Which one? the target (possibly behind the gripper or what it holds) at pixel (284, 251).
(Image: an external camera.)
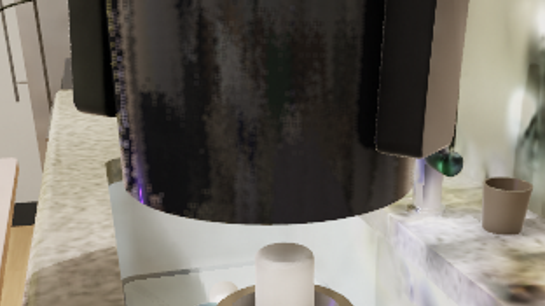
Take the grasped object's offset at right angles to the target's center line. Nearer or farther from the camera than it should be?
nearer
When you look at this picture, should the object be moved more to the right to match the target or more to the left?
right
